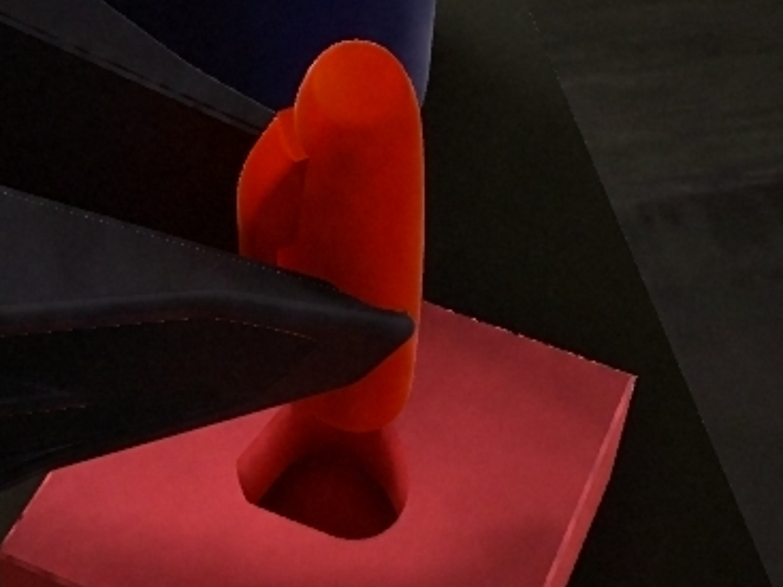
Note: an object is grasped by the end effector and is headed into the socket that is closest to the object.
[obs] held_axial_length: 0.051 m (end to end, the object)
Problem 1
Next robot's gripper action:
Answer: Swing the object's rear end 4 deg further from the camera, pivoting on its leading end. Then guide it straight in.
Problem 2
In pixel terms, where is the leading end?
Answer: (335, 358)
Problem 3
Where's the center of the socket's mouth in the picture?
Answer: (331, 462)
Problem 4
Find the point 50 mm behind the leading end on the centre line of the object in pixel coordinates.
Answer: (351, 85)
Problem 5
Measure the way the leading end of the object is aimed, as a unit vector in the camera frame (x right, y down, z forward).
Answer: [-0.03, 0.62, 0.78]
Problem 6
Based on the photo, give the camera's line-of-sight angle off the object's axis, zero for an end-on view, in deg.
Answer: 34 deg
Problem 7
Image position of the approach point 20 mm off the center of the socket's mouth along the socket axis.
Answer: (336, 370)
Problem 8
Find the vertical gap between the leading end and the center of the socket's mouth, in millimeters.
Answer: 22.5 mm
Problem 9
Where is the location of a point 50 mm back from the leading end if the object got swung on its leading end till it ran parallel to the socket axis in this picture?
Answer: (351, 60)
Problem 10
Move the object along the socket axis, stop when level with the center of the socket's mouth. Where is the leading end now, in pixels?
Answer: (330, 462)
